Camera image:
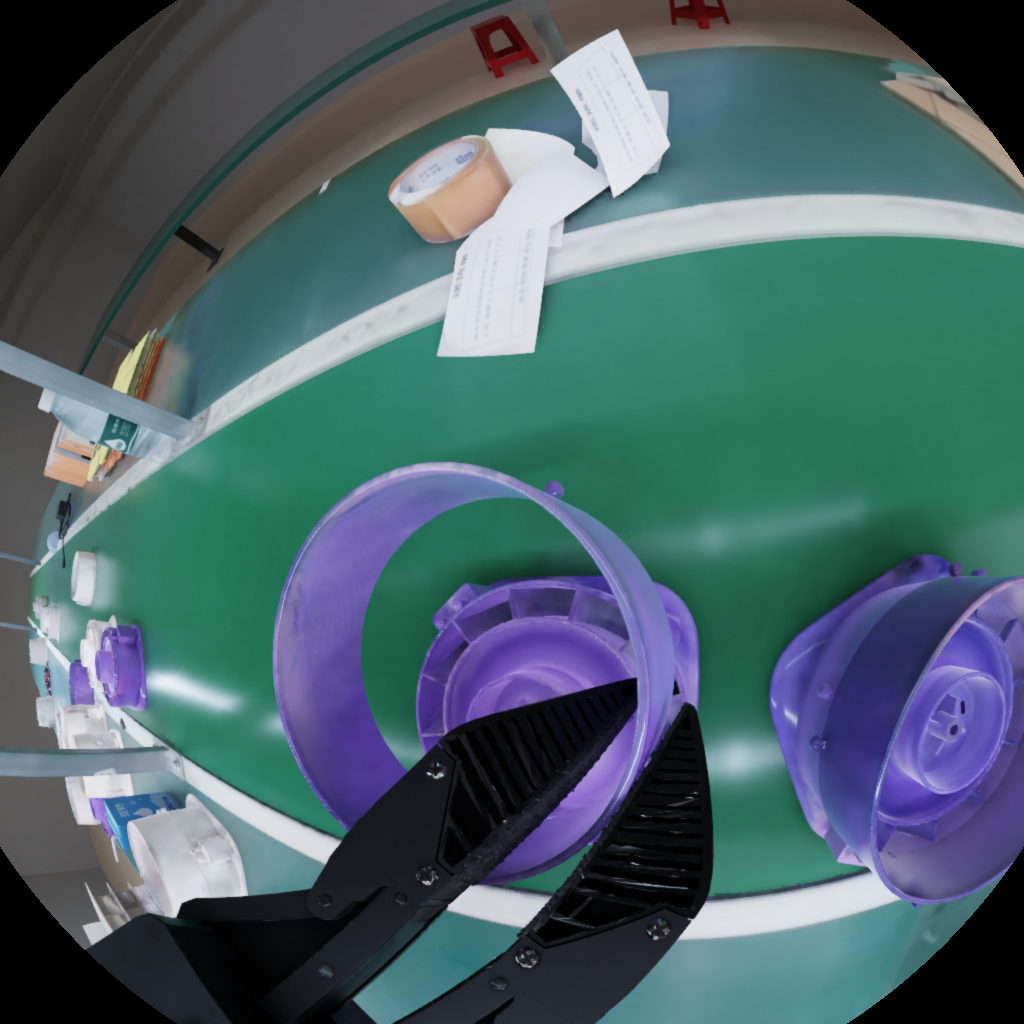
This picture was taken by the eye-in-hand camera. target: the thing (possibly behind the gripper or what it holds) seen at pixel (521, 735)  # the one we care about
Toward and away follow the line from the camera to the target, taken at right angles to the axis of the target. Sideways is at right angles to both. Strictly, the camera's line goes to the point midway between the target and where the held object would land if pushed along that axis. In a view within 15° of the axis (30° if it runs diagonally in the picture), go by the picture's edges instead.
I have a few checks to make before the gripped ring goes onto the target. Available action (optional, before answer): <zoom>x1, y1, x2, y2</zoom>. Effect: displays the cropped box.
<zoom>300, 410, 780, 890</zoom>
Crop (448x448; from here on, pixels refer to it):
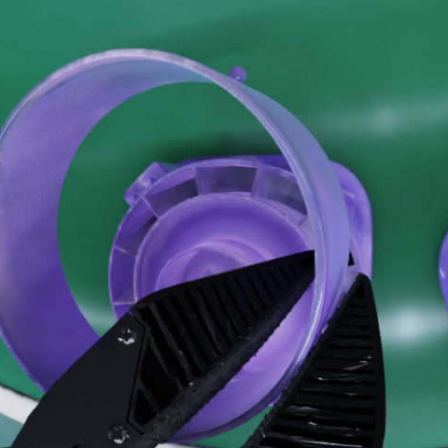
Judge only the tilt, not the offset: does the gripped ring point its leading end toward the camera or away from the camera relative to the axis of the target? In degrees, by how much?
0°
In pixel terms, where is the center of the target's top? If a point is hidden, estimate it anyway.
[206, 303]
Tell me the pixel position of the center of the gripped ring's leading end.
[177, 238]
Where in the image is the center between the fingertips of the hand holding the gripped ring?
[341, 267]
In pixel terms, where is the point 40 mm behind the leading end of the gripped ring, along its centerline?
[119, 254]
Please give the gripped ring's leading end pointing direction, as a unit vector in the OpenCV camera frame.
[0.38, 0.21, 0.90]
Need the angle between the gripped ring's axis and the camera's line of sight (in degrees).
26°
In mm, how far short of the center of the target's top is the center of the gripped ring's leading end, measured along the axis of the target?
16 mm
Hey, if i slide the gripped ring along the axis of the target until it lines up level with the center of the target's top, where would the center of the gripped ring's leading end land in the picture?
[194, 234]
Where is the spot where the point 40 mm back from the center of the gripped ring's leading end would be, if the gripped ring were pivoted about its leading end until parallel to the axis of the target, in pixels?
[117, 252]
